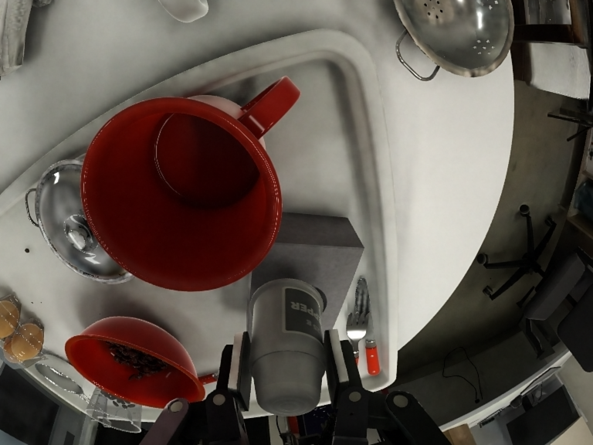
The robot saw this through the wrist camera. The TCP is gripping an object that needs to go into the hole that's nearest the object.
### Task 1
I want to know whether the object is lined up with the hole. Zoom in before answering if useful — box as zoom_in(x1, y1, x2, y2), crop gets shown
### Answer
zoom_in(140, 115, 470, 445)
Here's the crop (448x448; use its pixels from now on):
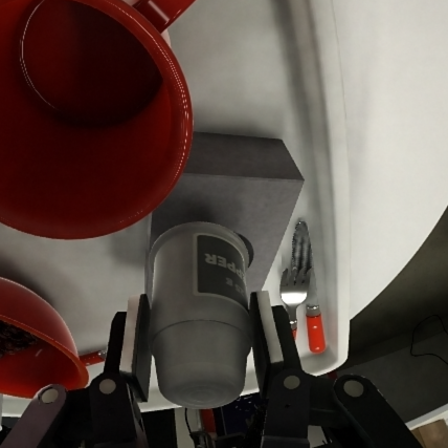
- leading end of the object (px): (199, 260)
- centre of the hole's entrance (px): (211, 260)
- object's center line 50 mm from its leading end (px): (200, 347)
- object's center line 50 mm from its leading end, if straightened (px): (212, 354)
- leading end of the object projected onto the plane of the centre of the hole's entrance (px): (195, 231)
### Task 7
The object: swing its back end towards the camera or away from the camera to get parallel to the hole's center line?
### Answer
away
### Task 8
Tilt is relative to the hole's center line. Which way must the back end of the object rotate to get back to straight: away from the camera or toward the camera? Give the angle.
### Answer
Away from the camera, 7°
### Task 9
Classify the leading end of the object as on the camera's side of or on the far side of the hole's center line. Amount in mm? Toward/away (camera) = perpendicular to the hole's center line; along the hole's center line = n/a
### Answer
camera's side, 24.3 mm
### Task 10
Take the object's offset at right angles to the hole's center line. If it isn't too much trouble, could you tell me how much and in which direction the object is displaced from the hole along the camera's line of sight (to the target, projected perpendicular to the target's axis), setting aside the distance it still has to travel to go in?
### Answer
24.3 mm toward the camera
